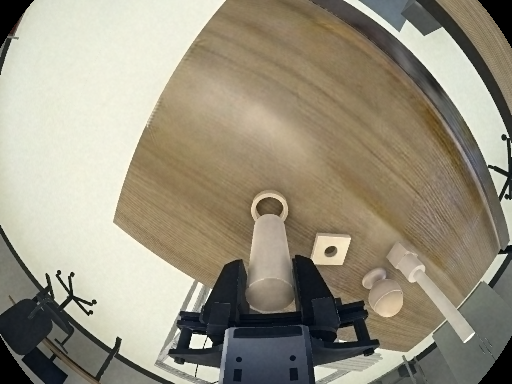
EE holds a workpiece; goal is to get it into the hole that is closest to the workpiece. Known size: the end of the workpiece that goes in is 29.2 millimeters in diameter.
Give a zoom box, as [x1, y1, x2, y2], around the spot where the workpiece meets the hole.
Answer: [200, 160, 370, 330]
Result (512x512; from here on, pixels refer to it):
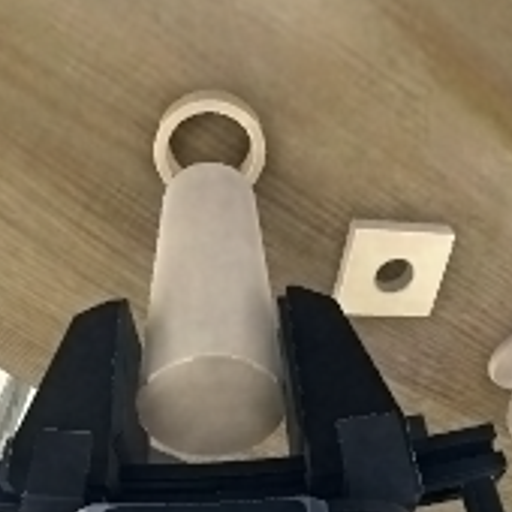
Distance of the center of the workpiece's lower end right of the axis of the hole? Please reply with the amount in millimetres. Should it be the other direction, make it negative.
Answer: -0.1
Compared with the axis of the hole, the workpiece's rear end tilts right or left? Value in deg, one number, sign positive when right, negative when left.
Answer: 1
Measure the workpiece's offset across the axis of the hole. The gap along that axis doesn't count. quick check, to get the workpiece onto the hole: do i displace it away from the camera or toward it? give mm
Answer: toward the camera, 4.0 mm
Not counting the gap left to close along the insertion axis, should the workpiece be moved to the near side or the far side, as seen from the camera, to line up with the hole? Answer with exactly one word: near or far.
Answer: near
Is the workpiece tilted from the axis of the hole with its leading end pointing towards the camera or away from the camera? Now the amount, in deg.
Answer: 0 degrees
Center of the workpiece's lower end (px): (209, 204)
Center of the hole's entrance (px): (209, 154)
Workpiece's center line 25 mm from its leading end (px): (210, 243)
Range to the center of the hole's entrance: 22.3 cm
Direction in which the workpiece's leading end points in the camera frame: [0.05, -0.28, 0.96]
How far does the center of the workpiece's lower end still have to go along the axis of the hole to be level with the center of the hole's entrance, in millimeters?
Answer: Hard to tell from this far: about 19 to 43 mm. A closer look would help.
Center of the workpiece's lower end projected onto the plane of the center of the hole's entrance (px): (209, 164)
